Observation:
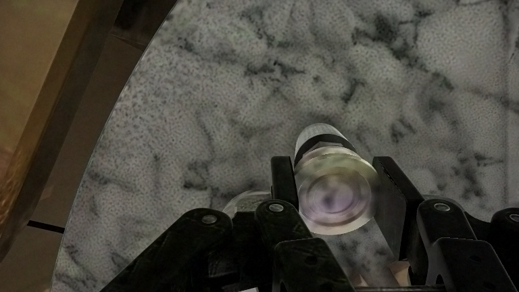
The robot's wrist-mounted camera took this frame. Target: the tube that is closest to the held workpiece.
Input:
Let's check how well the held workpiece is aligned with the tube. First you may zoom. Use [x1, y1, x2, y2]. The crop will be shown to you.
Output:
[270, 110, 400, 240]
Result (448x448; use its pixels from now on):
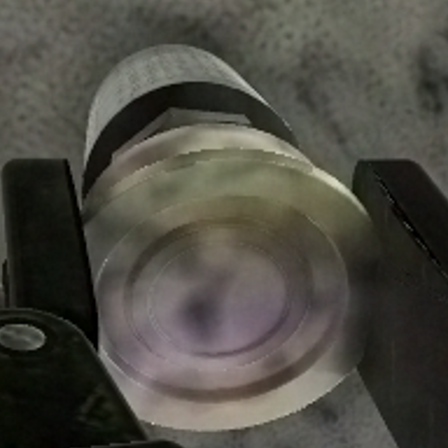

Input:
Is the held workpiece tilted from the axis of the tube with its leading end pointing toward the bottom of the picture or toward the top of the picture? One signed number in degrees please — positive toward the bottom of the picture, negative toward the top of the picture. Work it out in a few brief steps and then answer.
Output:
Leading end at (204, 233)
10 mm back along its center line: (216, 287)
If it were straight, that would be at (210, 251)
The difference has a component of 37.7 px toward the bottom of the picture
At about 9.36 px/mm, that's 37.7 / 9.36 = 4.0 mm
Its back end leans asin(4.0 / 10) = 24° that way, so its leading end points toward the top of the picture
=> -24

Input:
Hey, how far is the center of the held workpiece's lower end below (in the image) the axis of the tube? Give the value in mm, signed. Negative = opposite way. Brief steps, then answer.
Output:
Leading end at (204, 233), tube at (201, 211)
Gap along the axis ≈ 11.3 mm
Pushed straight on, it lands at (198, 215)
Its miss has a component of 3.9 px toward the bottom of the picture
Scale that way ≈ 8.35 px/mm
Offset = 3.9 / 8.35 = 0.5 mm
=> 0.5

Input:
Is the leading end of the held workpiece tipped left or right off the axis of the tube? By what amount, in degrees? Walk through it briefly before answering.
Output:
Leading end at (204, 233)
10 mm back along its center line: (216, 287)
If it were straight, that would be at (210, 251)
The difference has a component of 7.4 px right
At about 9.63 px/mm, that's 7.4 / 9.63 = 0.8 mm
Its back end leans asin(0.8 / 10) = 5° that way, so its leading end points left
=> Left, 5°

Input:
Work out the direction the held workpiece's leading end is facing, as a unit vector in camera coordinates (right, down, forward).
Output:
[0.01, -0.51, 0.86]

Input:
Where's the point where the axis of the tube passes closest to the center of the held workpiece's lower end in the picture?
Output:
(208, 229)
